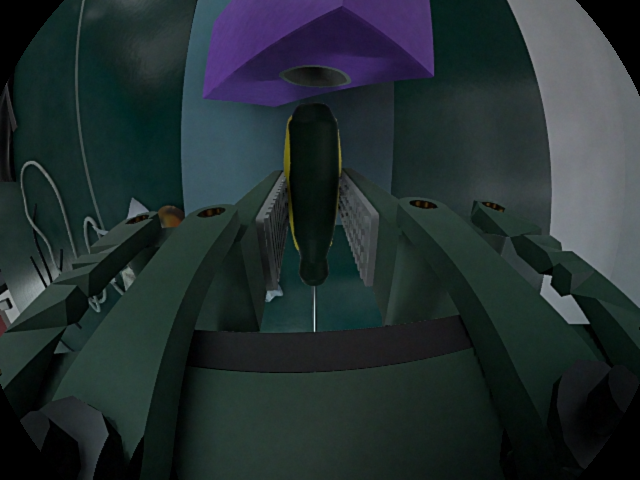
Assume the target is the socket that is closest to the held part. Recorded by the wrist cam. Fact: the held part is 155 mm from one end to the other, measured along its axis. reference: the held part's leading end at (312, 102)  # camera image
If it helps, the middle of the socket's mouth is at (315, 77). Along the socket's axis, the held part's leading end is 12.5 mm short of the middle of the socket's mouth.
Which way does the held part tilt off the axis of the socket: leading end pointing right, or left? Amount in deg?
Left, 3.4°
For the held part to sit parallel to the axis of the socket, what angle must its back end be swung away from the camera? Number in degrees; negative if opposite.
-5.4
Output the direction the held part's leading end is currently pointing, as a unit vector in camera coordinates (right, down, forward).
[0.00, -0.92, -0.40]
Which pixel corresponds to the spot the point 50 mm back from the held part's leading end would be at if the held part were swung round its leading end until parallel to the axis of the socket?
(306, 209)
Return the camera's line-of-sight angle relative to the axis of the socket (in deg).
69.8°
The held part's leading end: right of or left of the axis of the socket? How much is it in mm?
Left, 0.5 mm
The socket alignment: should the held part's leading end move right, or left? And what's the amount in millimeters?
Right, 0.5 mm
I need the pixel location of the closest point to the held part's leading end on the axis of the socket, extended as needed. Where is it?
(313, 102)
